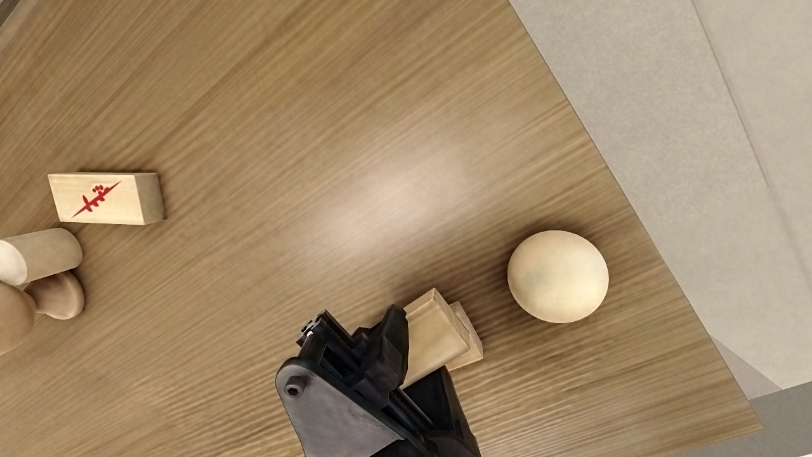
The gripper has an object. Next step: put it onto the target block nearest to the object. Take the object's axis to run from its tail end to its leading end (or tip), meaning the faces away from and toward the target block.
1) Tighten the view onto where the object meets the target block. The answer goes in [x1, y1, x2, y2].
[250, 97, 610, 457]
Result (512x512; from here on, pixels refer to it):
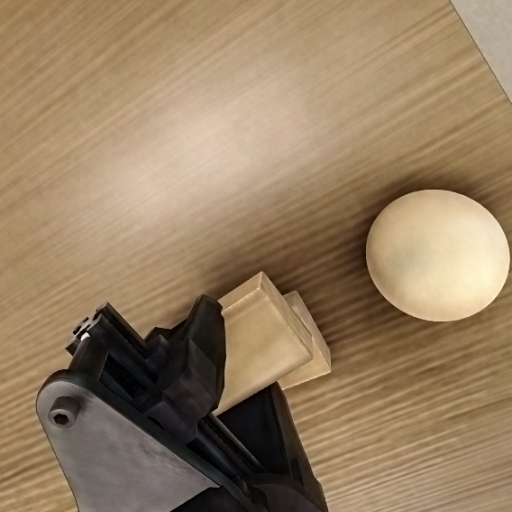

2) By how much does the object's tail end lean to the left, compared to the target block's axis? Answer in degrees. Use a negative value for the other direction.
-1

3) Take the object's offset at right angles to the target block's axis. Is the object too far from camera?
No

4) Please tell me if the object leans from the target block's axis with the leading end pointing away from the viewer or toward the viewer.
Away

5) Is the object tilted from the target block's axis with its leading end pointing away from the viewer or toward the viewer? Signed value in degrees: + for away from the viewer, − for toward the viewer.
2

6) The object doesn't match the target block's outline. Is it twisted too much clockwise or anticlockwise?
anticlockwise

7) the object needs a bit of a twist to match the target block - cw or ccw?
cw

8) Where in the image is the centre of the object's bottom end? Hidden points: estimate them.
x=220, y=345

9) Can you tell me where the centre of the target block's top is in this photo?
x=209, y=380

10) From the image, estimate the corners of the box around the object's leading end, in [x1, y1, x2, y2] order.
[135, 270, 313, 413]

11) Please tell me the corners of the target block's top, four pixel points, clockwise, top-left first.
x=99, y=387, x=295, y=305, x=333, y=372, x=136, y=445

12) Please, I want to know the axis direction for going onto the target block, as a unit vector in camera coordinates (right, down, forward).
[0.18, -0.24, 0.95]

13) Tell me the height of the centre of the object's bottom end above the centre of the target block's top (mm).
8.8

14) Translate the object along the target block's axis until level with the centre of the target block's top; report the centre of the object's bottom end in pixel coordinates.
x=224, y=332

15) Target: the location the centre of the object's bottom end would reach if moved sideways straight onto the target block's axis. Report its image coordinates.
x=205, y=395
